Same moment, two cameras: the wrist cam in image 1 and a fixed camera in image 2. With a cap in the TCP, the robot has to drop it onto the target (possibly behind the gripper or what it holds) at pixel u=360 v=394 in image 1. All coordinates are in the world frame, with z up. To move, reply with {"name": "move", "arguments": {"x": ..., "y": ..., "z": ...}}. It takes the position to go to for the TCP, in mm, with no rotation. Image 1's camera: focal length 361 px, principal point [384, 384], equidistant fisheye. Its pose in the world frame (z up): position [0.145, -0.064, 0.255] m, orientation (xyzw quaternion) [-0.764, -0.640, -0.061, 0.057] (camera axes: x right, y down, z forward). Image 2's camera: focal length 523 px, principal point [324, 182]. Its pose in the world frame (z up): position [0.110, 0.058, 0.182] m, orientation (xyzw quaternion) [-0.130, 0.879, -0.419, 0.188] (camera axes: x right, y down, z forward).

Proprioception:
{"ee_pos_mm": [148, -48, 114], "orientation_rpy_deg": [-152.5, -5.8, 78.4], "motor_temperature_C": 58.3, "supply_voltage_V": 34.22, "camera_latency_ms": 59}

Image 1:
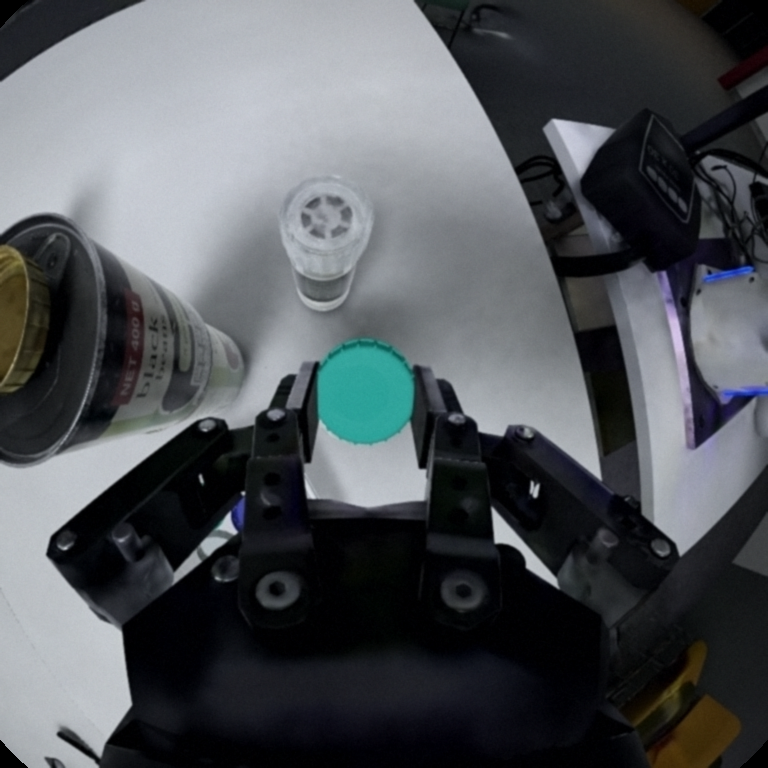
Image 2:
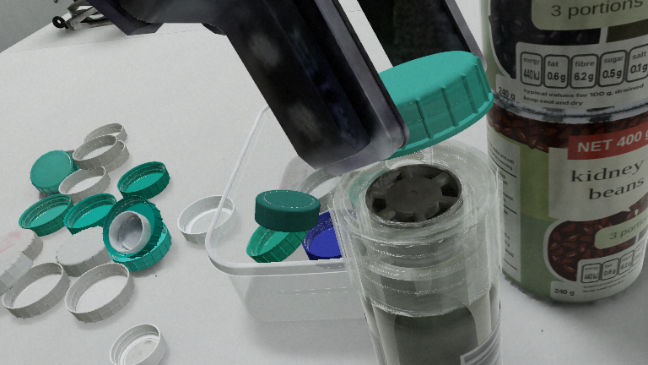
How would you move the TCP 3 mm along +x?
{"name": "move", "arguments": {"x": 151, "y": -48, "z": 114}}

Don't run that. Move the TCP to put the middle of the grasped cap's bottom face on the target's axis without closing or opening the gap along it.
{"name": "move", "arguments": {"x": 150, "y": -48, "z": 114}}
